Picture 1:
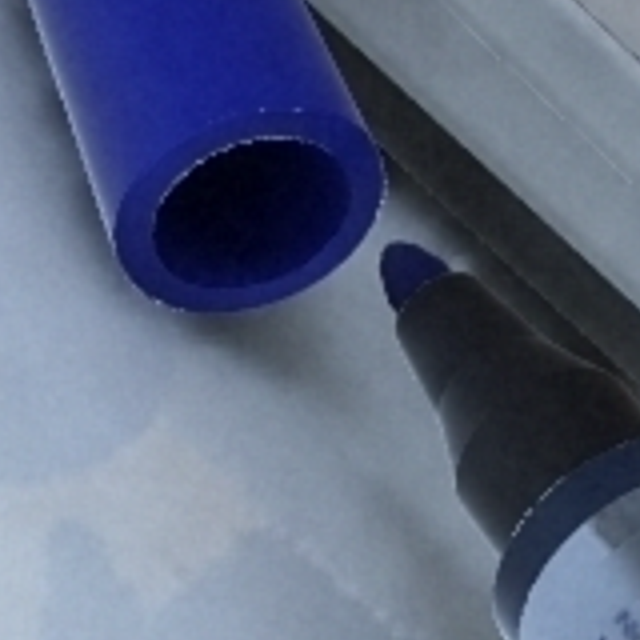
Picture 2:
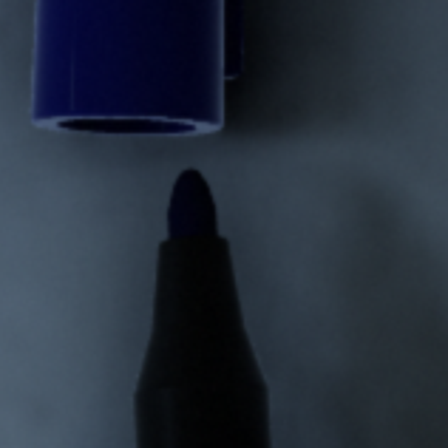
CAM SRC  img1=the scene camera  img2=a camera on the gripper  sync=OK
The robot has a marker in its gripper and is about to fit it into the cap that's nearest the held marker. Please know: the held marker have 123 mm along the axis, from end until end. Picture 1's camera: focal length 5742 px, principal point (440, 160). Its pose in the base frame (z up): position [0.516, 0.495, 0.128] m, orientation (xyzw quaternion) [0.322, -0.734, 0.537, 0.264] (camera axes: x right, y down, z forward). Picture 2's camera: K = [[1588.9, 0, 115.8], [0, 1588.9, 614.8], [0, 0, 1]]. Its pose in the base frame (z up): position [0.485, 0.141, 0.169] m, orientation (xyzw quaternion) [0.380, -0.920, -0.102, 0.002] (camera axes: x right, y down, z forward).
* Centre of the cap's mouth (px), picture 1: (251, 214)
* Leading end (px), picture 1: (389, 248)
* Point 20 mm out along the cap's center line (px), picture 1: (341, 429)
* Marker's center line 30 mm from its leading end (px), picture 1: (615, 540)
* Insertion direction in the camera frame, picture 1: [-0.31, -0.67, 0.67]
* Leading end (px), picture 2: (189, 168)
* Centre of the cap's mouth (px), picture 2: (126, 126)
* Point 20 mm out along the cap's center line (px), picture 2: (120, 335)
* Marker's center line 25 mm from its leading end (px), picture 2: (202, 435)
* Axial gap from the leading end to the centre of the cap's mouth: 4.2 mm
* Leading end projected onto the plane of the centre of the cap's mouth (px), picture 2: (191, 121)
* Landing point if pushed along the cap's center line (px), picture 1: (370, 204)
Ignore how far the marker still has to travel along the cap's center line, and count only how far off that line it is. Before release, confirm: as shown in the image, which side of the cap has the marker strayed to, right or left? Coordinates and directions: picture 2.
Right
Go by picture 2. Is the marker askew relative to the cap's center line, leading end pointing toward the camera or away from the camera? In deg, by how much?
Away, 10°
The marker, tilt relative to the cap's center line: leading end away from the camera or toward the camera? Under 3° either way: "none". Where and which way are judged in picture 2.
Away
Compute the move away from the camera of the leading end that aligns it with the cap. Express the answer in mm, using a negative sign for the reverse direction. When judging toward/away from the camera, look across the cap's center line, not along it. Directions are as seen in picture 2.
+5.6
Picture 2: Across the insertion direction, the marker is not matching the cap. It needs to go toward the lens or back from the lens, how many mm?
Back from the lens, 5.6 mm.
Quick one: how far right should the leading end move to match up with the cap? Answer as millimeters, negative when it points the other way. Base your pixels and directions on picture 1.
-7.5
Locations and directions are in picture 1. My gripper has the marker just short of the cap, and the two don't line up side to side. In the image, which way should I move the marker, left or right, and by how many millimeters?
Left, 7.5 mm
